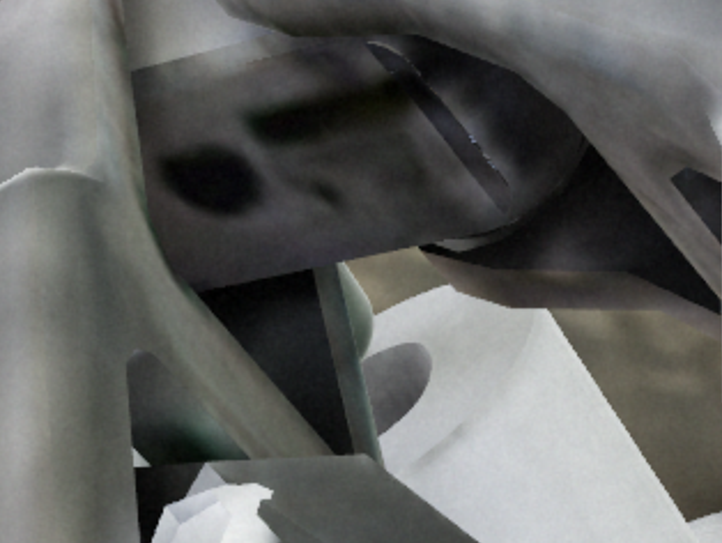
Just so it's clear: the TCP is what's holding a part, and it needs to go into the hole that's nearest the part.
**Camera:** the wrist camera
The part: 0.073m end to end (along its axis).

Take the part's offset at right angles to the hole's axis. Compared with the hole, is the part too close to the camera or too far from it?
Too far
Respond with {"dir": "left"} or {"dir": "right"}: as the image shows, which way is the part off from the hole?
{"dir": "left"}
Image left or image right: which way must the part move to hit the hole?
Image right
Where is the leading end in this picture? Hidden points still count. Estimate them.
x=325, y=367
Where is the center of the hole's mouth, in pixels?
x=362, y=402
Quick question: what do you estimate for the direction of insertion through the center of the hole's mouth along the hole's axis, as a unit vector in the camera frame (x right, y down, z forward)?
[0.55, 0.84, 0.05]
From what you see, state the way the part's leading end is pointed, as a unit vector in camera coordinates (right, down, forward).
[0.56, 0.83, 0.05]
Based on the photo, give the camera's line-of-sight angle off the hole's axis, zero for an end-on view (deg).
70°
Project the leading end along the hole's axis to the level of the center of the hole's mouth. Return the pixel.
x=346, y=398
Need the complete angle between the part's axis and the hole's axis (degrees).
1°
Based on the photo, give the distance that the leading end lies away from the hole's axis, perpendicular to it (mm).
2.5 mm
